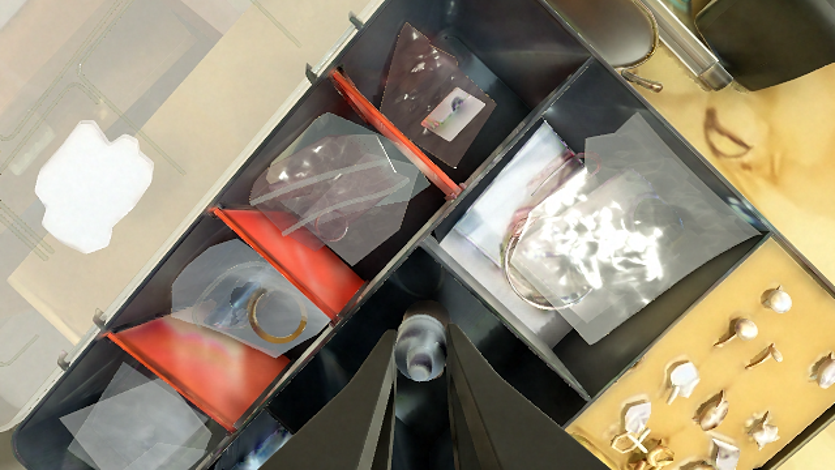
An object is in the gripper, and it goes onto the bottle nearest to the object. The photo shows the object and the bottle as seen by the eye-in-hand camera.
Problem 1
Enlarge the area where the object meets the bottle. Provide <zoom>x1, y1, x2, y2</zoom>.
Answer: <zoom>340, 270, 480, 410</zoom>
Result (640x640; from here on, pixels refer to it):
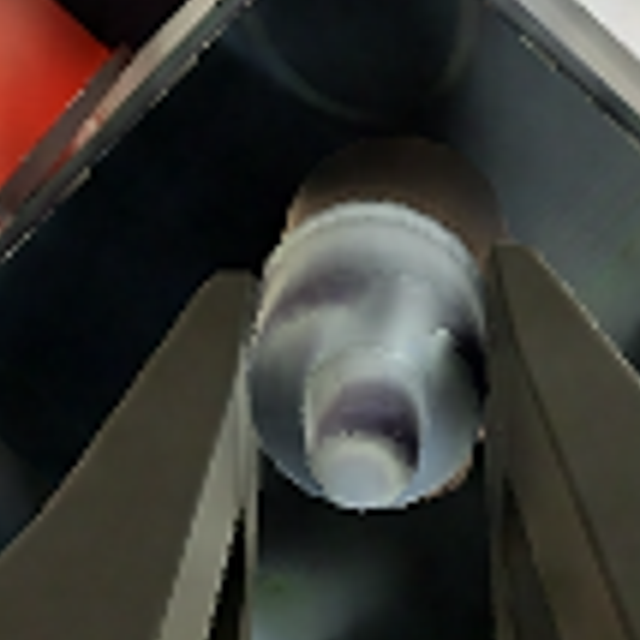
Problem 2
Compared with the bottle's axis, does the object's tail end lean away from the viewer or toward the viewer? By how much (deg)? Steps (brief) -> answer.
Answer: Leading end at (374, 315)
20 mm back along its center line: (366, 449)
If it were straight, that would be at (366, 451)
The difference has a component of 1.6 px toward the viewer
At about 16.54 px/mm, that's 1.6 / 16.54 = 0.1 mm
Its tail end leans asin(0.1 / 20) = 0° that way
Answer: 0 degrees
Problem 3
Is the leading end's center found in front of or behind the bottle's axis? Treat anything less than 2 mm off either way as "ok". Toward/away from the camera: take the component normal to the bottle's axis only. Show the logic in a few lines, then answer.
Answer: Leading end at (374, 315), bottle at (396, 424)
Gap along the axis ≈ 2.6 mm
Pushed straight on, it lands at (375, 300)
Its miss has a component of 122.2 px toward the viewer
Scale that way ≈ 13.3 px/mm
Offset = 122.2 / 13.3 = 9.2 mm
Answer: in front
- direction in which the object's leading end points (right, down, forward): [0.04, -0.09, 1.00]
